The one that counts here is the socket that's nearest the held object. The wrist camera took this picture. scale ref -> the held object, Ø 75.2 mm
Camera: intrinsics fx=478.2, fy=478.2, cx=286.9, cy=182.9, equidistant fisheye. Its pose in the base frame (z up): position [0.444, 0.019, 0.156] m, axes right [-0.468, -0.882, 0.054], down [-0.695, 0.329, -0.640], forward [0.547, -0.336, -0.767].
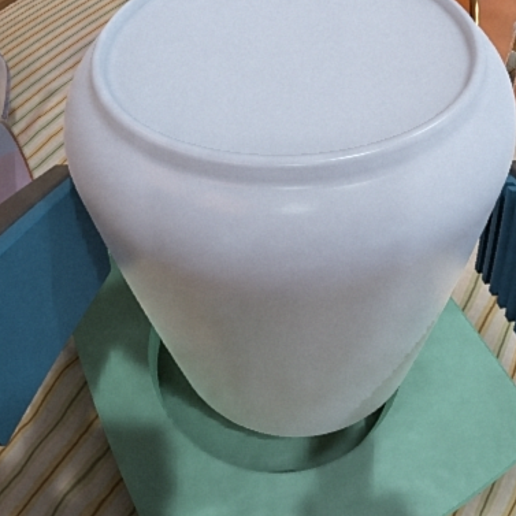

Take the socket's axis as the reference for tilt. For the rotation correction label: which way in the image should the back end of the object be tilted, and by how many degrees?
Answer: Right, 4.7°
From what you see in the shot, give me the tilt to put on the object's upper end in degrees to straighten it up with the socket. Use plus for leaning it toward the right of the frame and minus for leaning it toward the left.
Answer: 4.7°
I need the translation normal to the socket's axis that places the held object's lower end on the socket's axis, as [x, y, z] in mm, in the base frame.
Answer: [-4.9, 8.9, 0.0]
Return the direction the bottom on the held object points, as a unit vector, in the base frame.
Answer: [-0.05, -0.07, -1.00]
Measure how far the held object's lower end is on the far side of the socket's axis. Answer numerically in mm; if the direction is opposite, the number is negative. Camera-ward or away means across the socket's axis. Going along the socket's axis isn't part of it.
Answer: 9.1
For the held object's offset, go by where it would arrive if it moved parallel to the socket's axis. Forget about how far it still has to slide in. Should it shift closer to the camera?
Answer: Yes
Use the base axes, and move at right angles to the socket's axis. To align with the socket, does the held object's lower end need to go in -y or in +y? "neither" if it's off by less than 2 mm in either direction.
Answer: +y
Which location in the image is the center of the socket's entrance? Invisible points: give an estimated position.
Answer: (276, 345)
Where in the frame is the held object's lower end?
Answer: (295, 315)
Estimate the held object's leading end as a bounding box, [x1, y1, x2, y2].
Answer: [173, 216, 418, 437]
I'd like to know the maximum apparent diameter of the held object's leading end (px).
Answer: 246 px
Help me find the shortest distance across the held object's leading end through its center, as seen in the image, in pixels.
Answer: 220 px
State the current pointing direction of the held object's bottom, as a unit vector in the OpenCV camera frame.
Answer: [0.03, 0.65, 0.76]
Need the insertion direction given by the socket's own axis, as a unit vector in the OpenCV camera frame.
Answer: [-0.05, 0.64, 0.77]
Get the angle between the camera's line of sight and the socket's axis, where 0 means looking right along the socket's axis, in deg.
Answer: 20.5 deg
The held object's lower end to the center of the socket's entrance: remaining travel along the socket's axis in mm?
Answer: 3.7 mm
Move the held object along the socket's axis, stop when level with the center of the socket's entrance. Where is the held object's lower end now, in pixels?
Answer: (294, 319)
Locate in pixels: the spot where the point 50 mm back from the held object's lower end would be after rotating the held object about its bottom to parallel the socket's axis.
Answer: (311, 219)
